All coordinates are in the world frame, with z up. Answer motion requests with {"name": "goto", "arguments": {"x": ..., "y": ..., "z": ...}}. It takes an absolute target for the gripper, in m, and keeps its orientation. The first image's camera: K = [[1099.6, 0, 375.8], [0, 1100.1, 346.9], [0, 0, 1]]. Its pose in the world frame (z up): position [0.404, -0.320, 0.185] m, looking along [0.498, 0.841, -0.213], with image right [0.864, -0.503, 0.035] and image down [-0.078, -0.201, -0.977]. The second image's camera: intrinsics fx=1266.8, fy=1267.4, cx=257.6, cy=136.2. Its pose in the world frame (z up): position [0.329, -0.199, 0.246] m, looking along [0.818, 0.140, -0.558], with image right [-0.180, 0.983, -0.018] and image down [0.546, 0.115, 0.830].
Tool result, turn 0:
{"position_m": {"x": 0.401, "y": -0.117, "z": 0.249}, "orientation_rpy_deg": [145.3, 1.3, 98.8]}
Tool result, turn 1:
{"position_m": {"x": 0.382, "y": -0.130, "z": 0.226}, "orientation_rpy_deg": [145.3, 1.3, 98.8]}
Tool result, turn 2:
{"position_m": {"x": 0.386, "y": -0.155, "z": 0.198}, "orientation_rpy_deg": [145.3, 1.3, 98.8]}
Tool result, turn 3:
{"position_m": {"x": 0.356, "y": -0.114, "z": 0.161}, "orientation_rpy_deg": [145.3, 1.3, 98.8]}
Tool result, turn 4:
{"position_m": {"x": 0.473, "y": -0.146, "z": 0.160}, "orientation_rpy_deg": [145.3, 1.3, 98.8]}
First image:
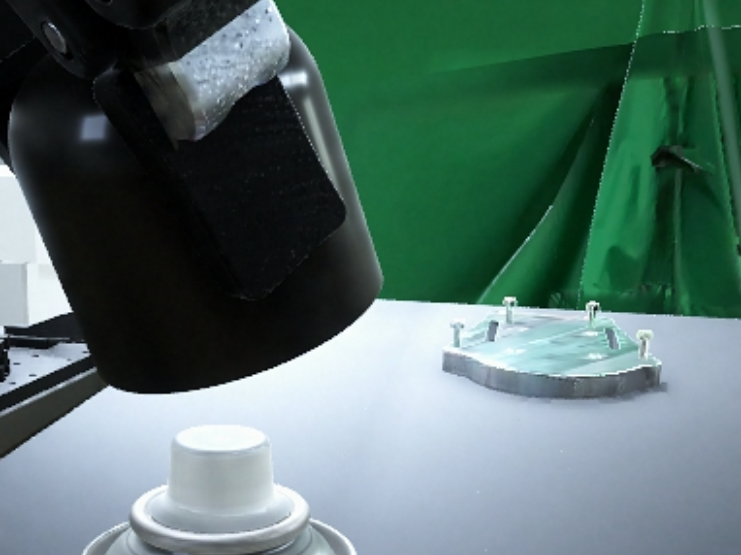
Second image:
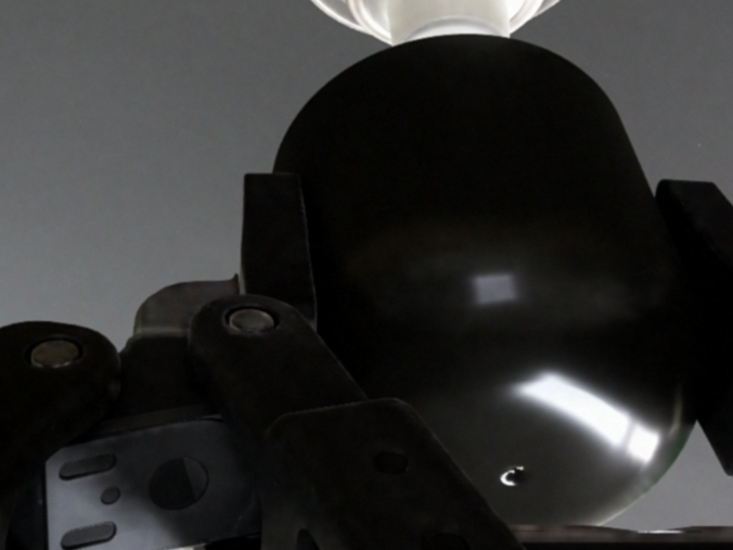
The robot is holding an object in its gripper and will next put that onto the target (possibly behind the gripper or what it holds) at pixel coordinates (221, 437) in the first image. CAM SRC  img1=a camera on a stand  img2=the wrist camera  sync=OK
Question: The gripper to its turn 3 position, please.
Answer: {"name": "goto", "arguments": {"x": 0.356, "y": -0.114, "z": 0.161}}
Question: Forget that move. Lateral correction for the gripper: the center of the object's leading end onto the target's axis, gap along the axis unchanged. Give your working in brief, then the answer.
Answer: Now at {"x": 0.473, "y": -0.146, "z": 0.160}
Move by {"x": -0.003, "y": 0.001, "z": 0.000}
x: 0.473 - 0.003 = 0.470
y: -0.146 + 0.001 = -0.145
z: 0.160 + 0.000 = 0.160
Answer: {"name": "goto", "arguments": {"x": 0.470, "y": -0.145, "z": 0.160}}
